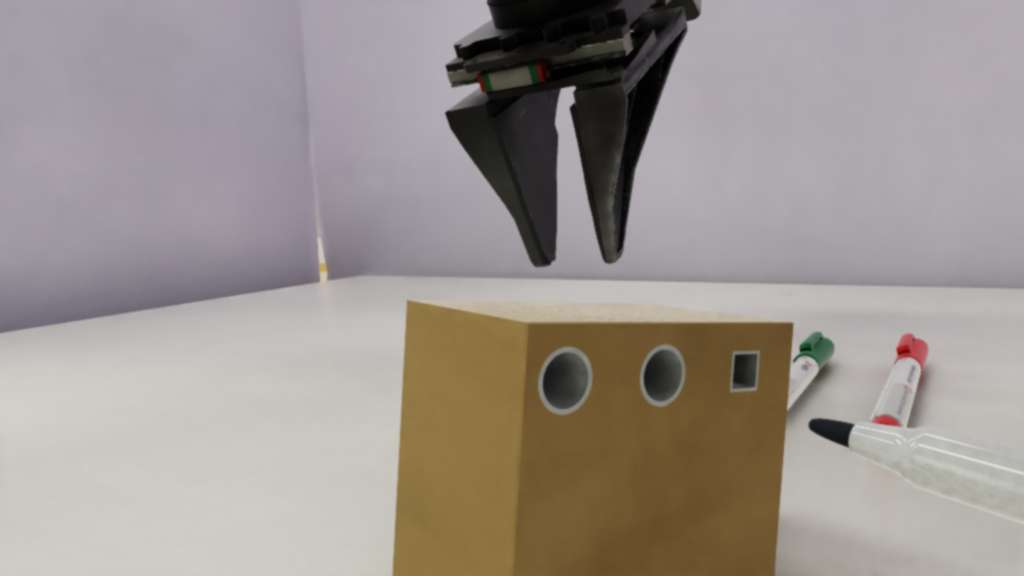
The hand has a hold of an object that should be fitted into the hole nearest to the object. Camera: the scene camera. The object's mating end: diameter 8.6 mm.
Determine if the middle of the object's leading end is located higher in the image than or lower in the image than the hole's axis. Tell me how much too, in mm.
2.1 mm lower
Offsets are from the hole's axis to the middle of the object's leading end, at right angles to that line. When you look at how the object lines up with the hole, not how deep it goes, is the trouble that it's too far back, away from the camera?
No
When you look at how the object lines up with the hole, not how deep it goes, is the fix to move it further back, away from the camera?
Yes
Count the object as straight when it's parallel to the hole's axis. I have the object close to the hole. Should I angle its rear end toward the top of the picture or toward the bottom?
Top
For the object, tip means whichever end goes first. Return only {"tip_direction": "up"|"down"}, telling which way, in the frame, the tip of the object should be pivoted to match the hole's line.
{"tip_direction": "down"}
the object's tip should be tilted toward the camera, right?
no
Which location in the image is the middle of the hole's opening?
(663, 375)
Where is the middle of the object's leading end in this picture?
(809, 423)
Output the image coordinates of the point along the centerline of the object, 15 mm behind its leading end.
(915, 454)
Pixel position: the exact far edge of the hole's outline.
(681, 379)
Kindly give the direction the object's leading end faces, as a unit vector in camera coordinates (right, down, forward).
[-0.64, -0.14, 0.76]
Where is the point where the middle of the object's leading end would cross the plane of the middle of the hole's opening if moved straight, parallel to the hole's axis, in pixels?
(658, 386)
